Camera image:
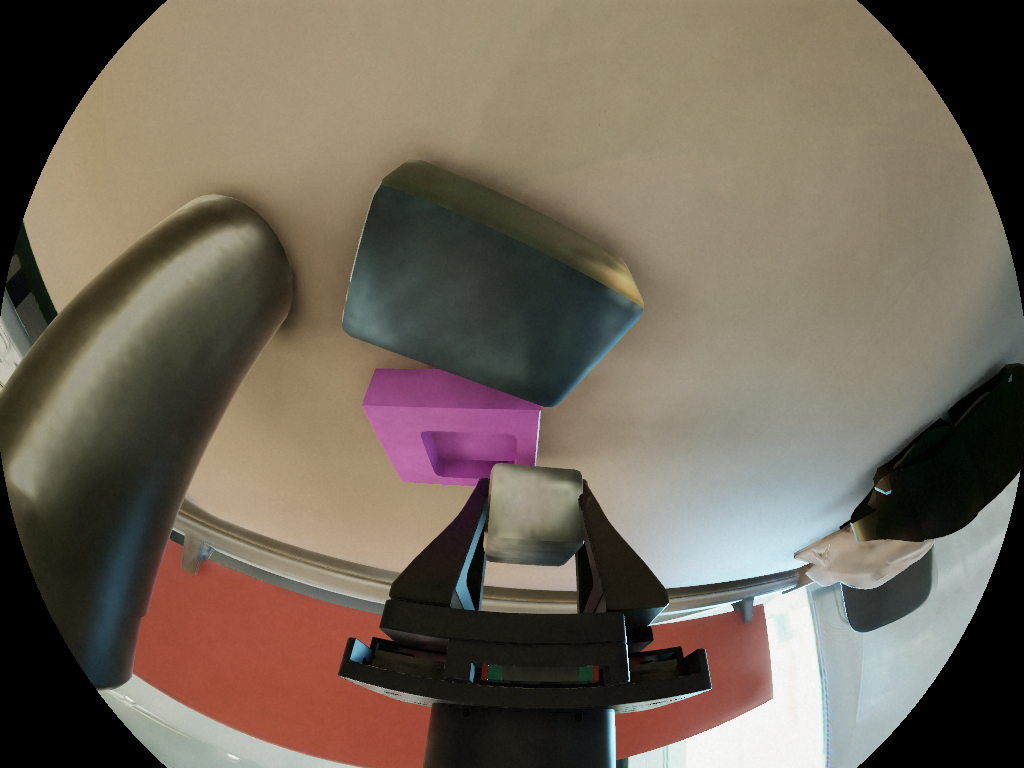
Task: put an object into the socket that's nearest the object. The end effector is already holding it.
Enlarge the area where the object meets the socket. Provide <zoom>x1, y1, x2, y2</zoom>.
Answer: <zoom>380, 330, 730, 680</zoom>
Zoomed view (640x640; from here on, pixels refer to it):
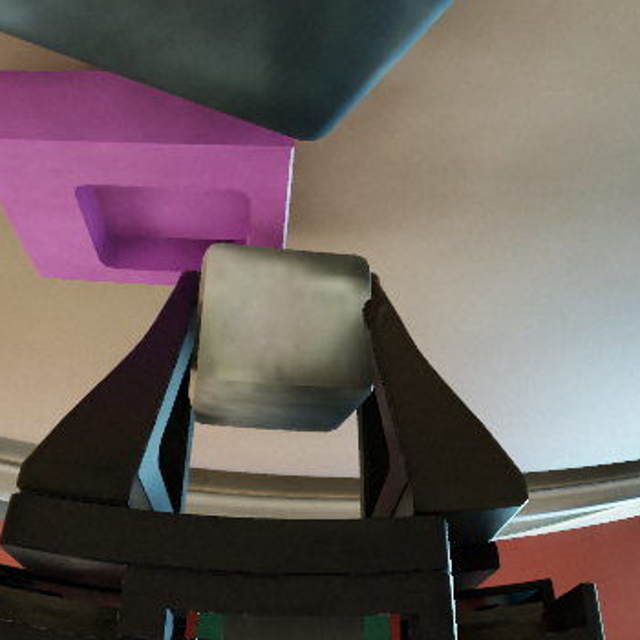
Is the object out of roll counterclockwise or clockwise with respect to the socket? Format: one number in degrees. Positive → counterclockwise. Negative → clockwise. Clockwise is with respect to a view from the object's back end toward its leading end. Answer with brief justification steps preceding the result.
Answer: Across its leading end, its midline runs from (204, 274) to (350, 287)
Matched to the socket, that would run from (204, 278) to (351, 283)
So it's rolled about 6° clockwise
Final answer: -6
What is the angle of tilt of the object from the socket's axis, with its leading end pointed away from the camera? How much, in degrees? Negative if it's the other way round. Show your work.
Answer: Leading end at (278, 282)
30 mm back along its center line: (274, 391)
If it were straight, that would be at (277, 392)
The difference has a component of 0.5 px closer to the camera
At about 1.26 px/mm, that's 0.5 / 1.26 = 0.4 mm
Its back end leans asin(0.4 / 30) = 1° that way, so its leading end points farther from the camera
Final answer: 1
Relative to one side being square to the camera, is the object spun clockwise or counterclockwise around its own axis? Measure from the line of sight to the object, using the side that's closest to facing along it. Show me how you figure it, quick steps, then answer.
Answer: Across its leading end, its midline runs from (204, 274) to (350, 287)
Square to the camera, that would run from (204, 279) to (351, 283)
So it's rolled about 8° clockwise
Final answer: clockwise
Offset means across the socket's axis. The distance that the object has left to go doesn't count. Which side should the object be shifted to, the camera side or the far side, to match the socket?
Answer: The far side, 2.1 mm.
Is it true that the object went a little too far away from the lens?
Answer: No
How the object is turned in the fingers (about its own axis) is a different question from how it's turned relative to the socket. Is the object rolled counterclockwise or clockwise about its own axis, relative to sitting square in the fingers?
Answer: clockwise
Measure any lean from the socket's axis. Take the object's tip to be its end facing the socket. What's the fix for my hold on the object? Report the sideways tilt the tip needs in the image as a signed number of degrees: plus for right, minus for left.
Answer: -2°
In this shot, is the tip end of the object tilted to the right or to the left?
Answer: It's tilted to the right.
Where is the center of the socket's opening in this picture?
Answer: (167, 233)
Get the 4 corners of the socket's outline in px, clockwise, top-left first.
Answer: (70, 183), (249, 189), (249, 274), (102, 268)
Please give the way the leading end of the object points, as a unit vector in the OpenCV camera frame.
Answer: [0.06, -0.72, 0.69]
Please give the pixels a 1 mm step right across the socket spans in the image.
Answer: 3.7
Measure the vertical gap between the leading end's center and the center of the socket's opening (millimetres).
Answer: 13.9
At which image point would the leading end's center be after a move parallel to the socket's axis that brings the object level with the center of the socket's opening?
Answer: (278, 236)
